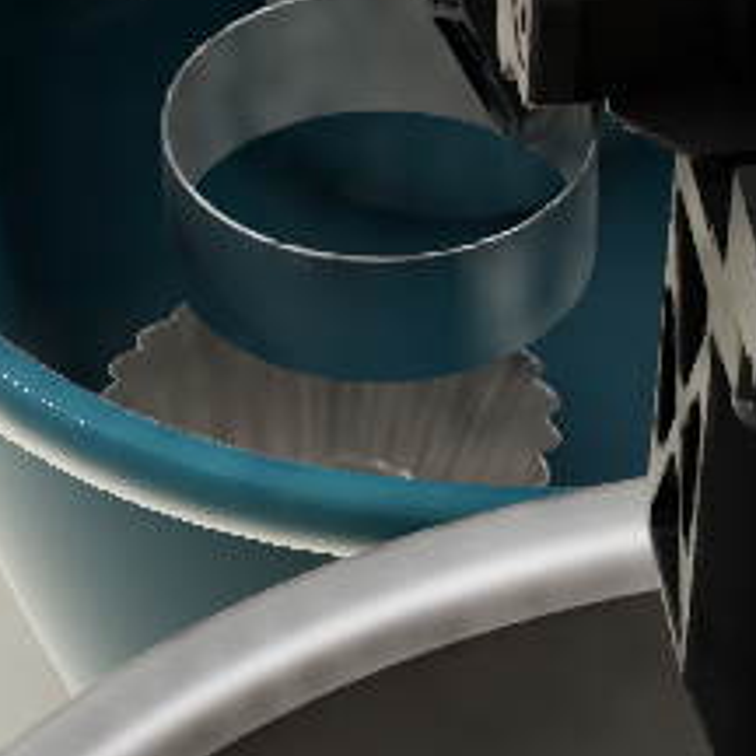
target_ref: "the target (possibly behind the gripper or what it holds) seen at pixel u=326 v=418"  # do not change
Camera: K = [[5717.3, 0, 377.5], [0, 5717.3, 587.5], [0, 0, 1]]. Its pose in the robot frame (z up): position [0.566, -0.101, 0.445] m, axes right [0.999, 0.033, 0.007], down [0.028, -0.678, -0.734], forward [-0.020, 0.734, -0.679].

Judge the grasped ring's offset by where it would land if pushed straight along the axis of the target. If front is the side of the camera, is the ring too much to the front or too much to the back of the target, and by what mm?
Too much to the front, 4.4 mm.
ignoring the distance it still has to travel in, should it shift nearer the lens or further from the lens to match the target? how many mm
further from the lens, 4.4 mm
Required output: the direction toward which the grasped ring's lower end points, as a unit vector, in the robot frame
[0.01, 0.01, -1.00]
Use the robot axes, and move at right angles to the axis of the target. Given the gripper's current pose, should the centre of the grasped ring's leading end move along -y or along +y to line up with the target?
+y
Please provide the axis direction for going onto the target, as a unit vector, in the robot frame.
[0.00, 0.00, -1.00]
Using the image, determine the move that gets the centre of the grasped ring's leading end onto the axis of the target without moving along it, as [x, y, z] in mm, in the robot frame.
[-6.1, 4.2, 0.0]
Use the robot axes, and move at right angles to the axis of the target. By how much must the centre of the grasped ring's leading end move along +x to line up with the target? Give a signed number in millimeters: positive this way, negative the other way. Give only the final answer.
-6.1
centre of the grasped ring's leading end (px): (381, 242)
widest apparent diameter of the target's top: 473 px
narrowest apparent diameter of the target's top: 309 px
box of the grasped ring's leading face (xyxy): [167, 107, 595, 383]
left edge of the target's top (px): (88, 417)
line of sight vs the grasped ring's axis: 50.0°
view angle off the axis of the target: 48.9°
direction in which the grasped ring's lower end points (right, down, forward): [0.01, 0.73, 0.69]
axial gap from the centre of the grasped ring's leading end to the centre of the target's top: 29.7 mm
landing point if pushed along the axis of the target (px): (379, 444)
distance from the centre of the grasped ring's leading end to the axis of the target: 7.4 mm
